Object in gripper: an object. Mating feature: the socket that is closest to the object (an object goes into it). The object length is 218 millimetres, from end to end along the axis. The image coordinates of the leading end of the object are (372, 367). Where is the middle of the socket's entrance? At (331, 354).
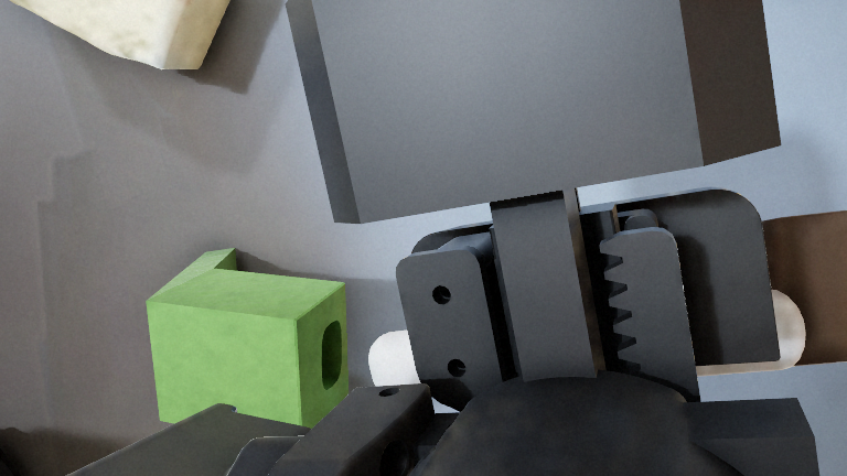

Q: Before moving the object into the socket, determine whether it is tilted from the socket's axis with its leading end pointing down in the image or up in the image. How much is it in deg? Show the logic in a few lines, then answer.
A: Leading end at (372, 367)
50 mm back along its center line: (532, 352)
If it were straight, that would be at (534, 391)
The difference has a component of 37.9 px up in the image
At about 3.56 px/mm, that's 37.9 / 3.56 = 10.6 mm
Its rear end leans asin(10.6 / 50) = 12° that way, so its leading end points down in the image
Answer: 12° down

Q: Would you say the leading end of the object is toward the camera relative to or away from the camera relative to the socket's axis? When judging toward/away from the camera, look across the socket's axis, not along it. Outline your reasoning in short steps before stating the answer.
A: Leading end at (372, 367), socket at (331, 354)
Gap along the axis ≈ 11.1 mm
Pushed straight in, it lands at (339, 362)
Its miss has a component of 8.6 px away from the camera
Scale that way ≈ 1.28 px/mm
Offset = 8.6 / 1.28 = 6.7 mm
Answer: away

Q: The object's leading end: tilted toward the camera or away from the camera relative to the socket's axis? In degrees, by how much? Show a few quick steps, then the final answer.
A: If it were straight, the object would be seen about 70° from end-on
It's seen about 65° from end-on
Its rear end leans 70 - 65 = 5° toward the camera, so its leading end points away from the camera
Answer: 5° away

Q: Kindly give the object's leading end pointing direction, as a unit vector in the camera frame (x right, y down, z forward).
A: [-0.93, 0.15, 0.33]
